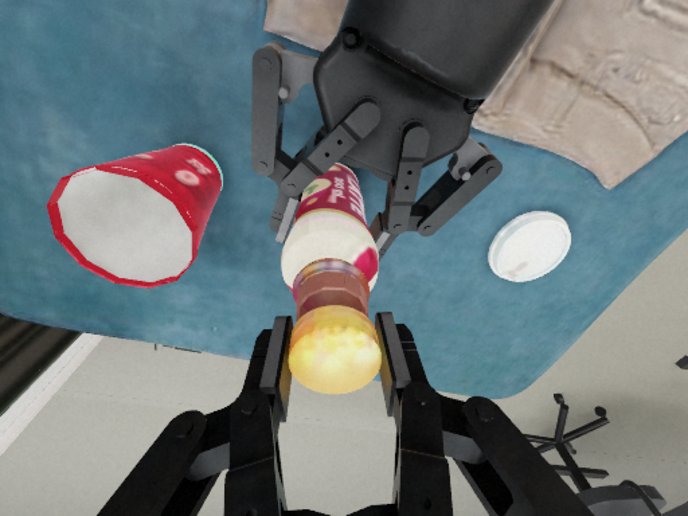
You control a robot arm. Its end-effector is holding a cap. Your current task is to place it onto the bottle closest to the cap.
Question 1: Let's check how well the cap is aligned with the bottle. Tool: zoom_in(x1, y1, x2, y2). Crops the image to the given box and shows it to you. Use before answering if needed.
zoom_in(250, 250, 390, 390)
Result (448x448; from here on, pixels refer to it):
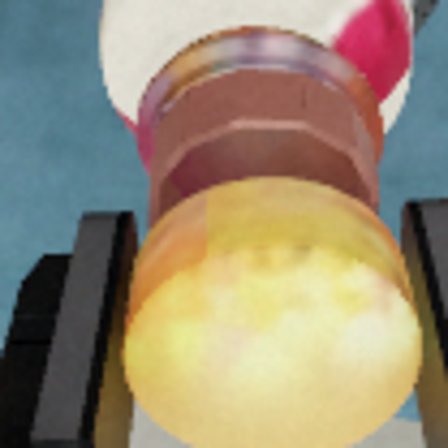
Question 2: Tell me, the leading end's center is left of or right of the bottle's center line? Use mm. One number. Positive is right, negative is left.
+0.1
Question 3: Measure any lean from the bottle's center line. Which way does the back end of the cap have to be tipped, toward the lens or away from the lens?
Away from the lens
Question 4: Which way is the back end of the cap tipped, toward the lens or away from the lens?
Toward the lens
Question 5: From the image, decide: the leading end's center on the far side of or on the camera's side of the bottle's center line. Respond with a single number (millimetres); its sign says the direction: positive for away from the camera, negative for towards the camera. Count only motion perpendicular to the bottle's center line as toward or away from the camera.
+9.4
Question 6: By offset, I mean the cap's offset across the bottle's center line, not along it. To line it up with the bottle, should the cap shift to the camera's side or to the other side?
the camera's side
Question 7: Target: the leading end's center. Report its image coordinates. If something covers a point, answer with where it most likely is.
[268, 281]
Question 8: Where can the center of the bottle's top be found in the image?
[264, 211]
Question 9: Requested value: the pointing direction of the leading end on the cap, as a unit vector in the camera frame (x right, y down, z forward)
[-0.05, -0.43, 0.90]
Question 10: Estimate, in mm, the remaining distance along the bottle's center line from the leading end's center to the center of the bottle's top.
4.4 mm
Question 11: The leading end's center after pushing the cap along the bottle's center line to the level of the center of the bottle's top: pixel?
[267, 258]
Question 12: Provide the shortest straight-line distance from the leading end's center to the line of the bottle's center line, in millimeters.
9.4 mm
